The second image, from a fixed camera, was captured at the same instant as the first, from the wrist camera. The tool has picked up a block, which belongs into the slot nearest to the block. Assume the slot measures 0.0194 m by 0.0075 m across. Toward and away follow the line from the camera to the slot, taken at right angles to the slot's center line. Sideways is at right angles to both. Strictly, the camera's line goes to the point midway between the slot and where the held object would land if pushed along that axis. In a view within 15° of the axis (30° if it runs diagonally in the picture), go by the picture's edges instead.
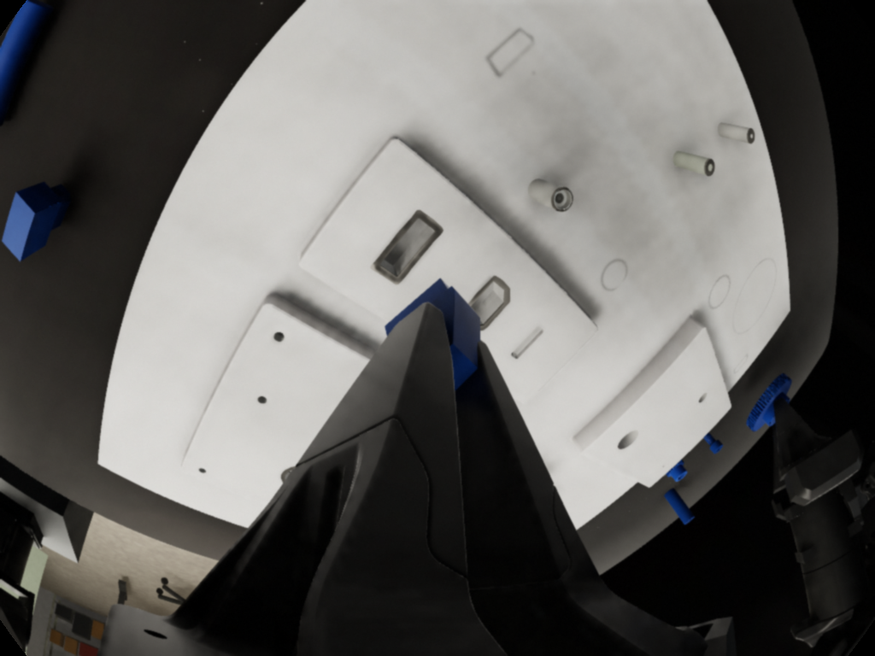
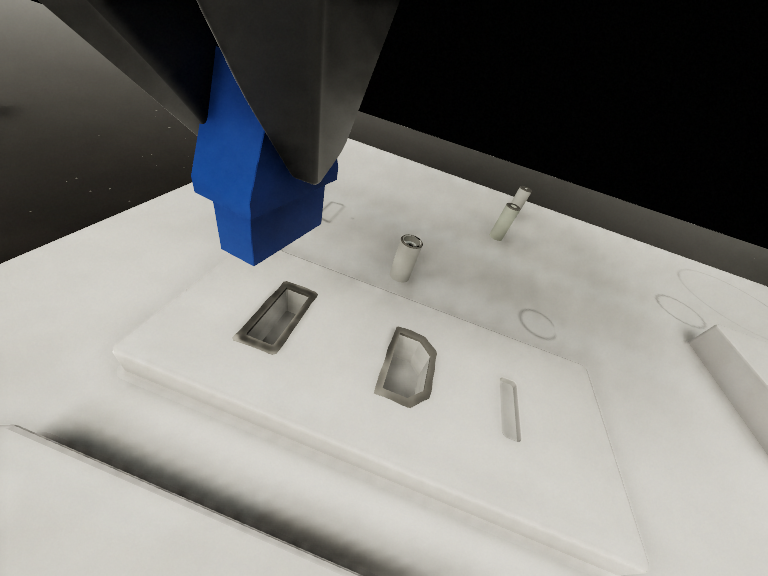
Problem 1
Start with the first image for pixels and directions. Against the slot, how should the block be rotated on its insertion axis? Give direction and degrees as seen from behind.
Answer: Anticlockwise 9.6°
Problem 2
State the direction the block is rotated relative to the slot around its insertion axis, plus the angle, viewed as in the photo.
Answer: clockwise, 9.6°
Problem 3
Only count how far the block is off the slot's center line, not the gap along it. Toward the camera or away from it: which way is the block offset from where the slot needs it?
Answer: Away
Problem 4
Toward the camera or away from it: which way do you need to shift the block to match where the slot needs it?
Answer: Toward
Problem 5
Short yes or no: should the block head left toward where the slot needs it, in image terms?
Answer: No
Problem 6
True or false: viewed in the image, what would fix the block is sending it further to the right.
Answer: True
